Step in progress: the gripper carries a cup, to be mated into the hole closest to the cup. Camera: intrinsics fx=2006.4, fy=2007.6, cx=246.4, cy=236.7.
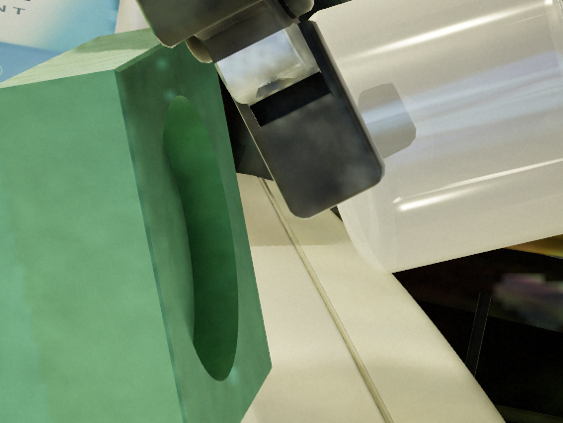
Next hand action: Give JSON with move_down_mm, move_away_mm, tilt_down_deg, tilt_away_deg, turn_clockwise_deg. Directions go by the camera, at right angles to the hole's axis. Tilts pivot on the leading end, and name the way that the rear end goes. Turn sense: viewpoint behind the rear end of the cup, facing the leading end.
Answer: {"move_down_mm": 16.2, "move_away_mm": 5.3, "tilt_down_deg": 6, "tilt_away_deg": 1, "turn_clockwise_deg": 0}
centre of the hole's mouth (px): (202, 238)
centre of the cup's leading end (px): (340, 146)
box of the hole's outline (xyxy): [161, 96, 238, 381]
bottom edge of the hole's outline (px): (223, 380)
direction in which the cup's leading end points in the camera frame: [-0.94, 0.25, 0.22]
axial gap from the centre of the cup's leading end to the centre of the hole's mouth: 36.4 mm
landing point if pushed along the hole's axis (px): (186, 170)
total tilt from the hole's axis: 6°
